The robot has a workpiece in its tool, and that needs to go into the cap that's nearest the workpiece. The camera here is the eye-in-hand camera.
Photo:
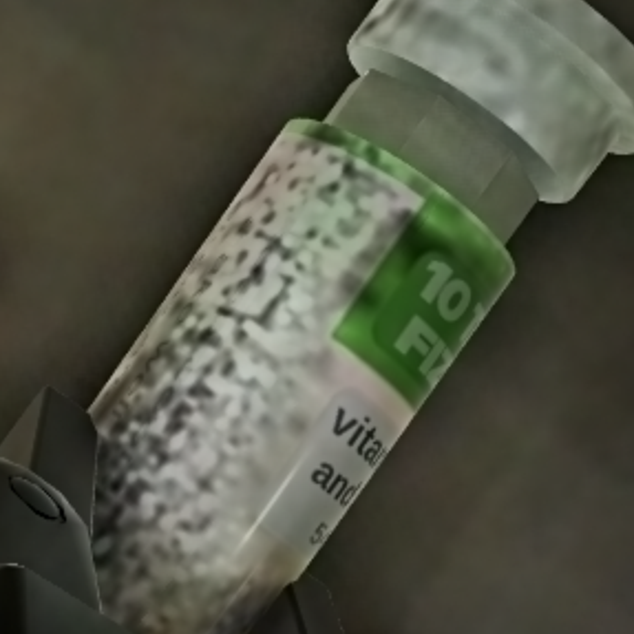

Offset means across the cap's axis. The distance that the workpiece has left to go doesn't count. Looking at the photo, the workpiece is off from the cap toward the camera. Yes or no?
No
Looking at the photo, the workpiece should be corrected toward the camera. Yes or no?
Yes
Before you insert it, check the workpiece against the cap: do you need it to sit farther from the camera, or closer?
Closer
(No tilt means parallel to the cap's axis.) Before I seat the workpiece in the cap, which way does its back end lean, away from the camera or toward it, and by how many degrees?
Toward the camera, by 5 degrees.
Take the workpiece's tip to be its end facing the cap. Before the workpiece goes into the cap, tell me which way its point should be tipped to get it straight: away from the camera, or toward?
Toward
